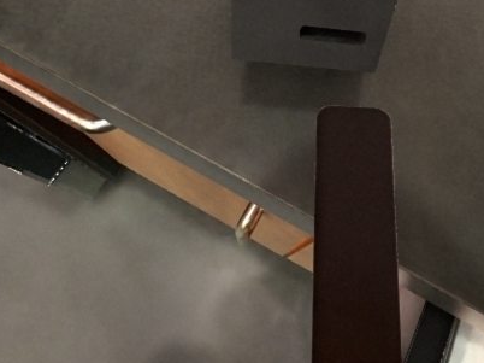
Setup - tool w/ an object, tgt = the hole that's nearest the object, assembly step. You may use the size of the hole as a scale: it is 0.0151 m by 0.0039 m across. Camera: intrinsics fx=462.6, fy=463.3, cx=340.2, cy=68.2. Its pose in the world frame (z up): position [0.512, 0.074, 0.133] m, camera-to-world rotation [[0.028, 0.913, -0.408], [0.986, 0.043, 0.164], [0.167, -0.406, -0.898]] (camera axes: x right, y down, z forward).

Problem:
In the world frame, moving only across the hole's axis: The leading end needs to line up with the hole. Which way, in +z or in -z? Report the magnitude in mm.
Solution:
1 mm -z

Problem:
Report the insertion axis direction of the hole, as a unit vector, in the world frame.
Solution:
[-0.92, 0.04, -0.39]

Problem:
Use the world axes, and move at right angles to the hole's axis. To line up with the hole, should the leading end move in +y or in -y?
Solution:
-y

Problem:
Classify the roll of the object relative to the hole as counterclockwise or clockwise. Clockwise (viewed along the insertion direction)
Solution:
Counterclockwise

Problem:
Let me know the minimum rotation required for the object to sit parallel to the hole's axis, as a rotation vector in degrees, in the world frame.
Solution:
[-1, 0, 3]

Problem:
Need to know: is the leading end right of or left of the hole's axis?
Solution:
Right

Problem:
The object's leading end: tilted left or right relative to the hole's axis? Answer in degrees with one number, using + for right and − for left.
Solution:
3
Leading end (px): x=353, y=109
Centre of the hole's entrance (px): x=332, y=35
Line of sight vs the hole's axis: 39°
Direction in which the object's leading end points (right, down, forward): [0.01, -0.67, 0.74]
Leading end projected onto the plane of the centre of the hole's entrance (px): x=346, y=31
